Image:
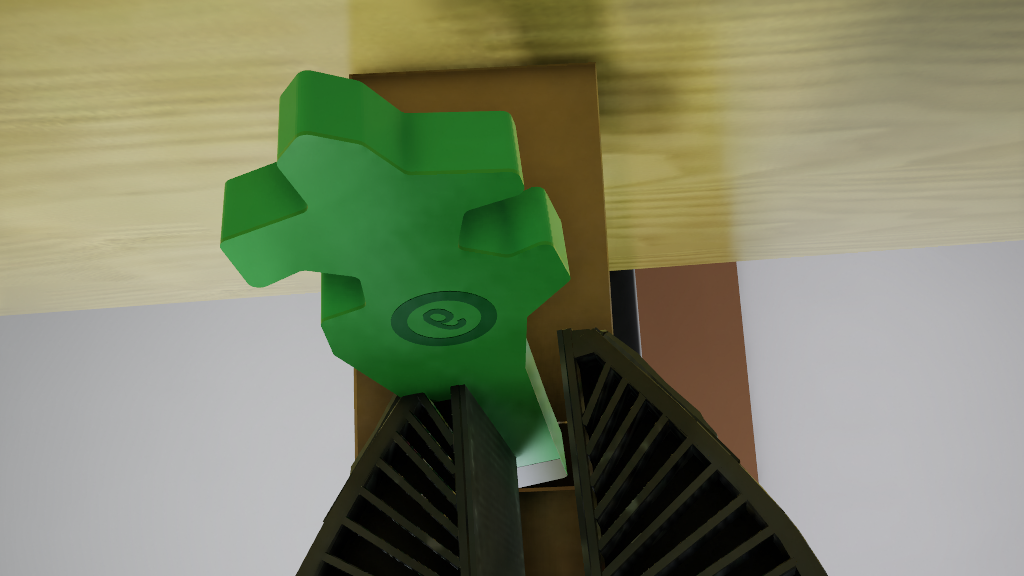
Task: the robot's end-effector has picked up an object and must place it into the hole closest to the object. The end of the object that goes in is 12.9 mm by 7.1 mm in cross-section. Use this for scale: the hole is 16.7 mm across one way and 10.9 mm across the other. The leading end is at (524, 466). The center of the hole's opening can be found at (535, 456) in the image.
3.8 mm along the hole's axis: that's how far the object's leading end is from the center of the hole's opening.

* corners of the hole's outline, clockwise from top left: (482, 425), (585, 420), (589, 489), (485, 493)
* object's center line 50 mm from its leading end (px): (441, 310)
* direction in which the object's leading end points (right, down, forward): [0.20, 0.51, 0.84]
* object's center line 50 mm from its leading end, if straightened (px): (522, 477)
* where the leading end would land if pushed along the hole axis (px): (524, 465)

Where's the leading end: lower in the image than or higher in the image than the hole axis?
lower

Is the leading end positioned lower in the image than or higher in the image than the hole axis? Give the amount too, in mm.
lower, 1 mm

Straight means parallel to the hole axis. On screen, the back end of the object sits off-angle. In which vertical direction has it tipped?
Up

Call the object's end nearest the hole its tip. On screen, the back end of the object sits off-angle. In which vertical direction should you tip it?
Down

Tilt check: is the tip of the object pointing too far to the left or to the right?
right

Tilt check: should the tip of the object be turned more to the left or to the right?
left

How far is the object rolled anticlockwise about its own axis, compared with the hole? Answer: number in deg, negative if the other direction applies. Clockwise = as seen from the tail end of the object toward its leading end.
6

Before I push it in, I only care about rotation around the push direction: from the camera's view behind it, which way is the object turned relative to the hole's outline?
Counterclockwise
